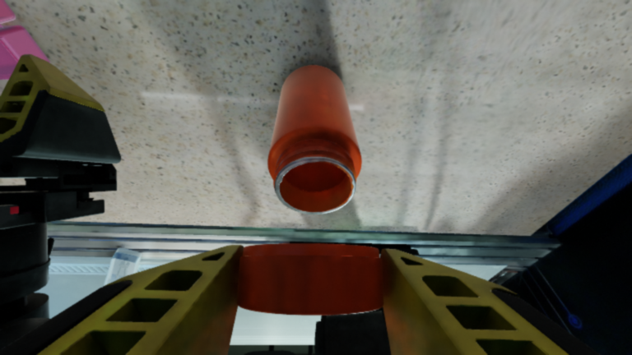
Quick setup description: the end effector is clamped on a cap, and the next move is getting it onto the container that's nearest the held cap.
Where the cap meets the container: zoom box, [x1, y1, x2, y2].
[200, 30, 500, 330]
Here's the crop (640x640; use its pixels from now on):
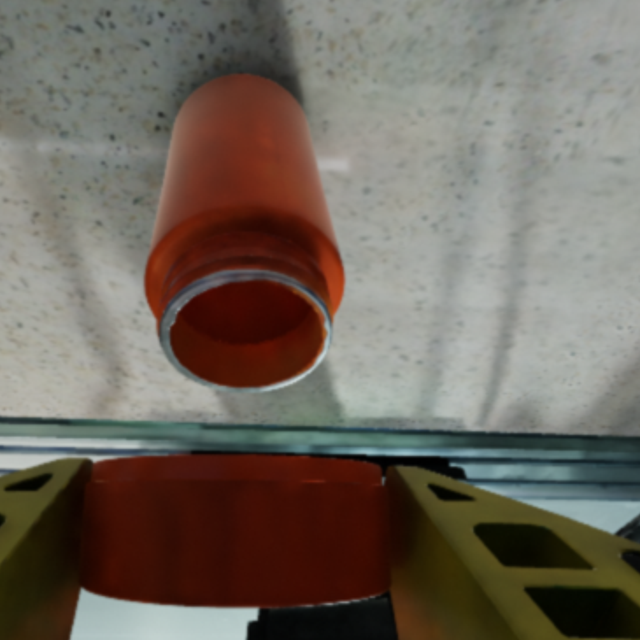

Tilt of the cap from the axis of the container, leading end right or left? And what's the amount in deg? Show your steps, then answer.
Leading end at (237, 467)
10 mm back along its center line: (236, 528)
If it were straight, that would be at (237, 522)
The difference has a component of 1.7 px left
At about 5.95 px/mm, that's 1.7 / 5.95 = 0.3 mm
Its back end leans asin(0.3 / 10) = 2° that way, so its leading end points right
Answer: right, 2 deg

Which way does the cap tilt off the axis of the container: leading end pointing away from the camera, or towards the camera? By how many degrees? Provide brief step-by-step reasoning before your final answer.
If it were straight, the cap would be seen about 60° from end-on
It's seen about 86° from end-on
Its back end leans 86 - 60 = 26° away from the camera, so its leading end points towards the camera
Answer: towards, 26 deg

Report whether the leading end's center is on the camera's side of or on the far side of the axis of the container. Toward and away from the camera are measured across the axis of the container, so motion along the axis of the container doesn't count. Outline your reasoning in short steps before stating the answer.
Leading end at (237, 467), container at (246, 340)
Gap along the axis ≈ 36.4 mm
Pushed straight on, it lands at (236, 323)
Its miss has a component of 16.9 px towards the camera
Scale that way ≈ 3.0 px/mm
Offset = 16.9 / 3.0 = 5.6 mm
Answer: camera's side
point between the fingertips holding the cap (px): (237, 486)
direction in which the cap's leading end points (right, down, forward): [0.01, -0.94, 0.35]
